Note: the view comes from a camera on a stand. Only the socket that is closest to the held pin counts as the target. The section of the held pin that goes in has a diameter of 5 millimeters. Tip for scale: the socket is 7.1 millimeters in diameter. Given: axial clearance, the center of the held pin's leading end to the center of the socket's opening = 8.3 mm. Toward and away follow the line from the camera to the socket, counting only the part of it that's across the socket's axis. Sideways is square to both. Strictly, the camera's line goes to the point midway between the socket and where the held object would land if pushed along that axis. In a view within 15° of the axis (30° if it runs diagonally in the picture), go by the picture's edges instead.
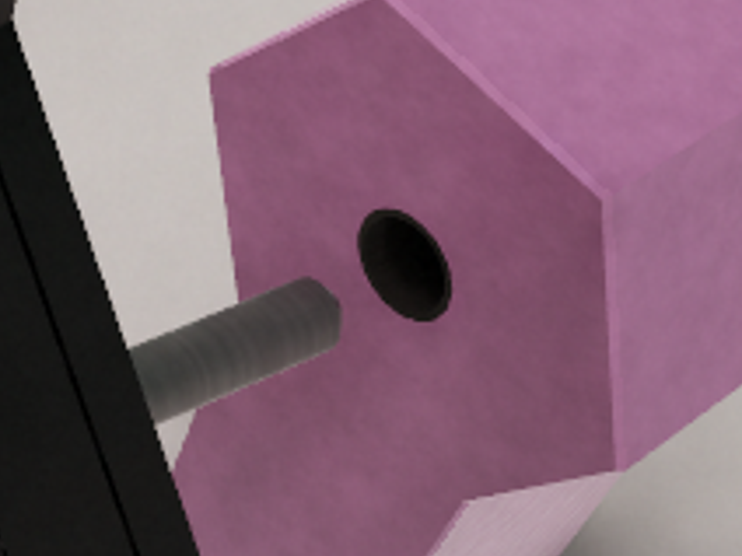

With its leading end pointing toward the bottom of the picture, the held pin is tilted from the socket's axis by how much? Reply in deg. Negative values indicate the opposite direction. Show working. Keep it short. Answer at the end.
Leading end at (330, 307)
10 mm back along its center line: (210, 358)
If it were straight, that would be at (219, 376)
The difference has a component of 20.2 px toward the top of the picture
At about 16.25 px/mm, that's 20.2 / 16.25 = 1.2 mm
Its back end leans asin(1.2 / 10) = 7° that way, so its leading end points toward the bottom of the picture
Answer: 7
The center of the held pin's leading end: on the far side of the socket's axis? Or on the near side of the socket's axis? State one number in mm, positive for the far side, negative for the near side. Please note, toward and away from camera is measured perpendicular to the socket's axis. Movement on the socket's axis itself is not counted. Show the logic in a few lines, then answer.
Leading end at (330, 307), socket at (404, 265)
Gap along the axis ≈ 8.3 mm
Pushed straight in, it lands at (416, 254)
Its miss has a component of 16.7 px to the near side
Scale that way ≈ 9.58 px/mm
Offset = 16.7 / 9.58 = 1.7 mm
Answer: -1.7
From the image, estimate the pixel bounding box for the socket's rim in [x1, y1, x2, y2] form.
[364, 216, 445, 313]
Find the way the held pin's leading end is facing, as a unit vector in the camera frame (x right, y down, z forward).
[0.77, -0.32, 0.55]
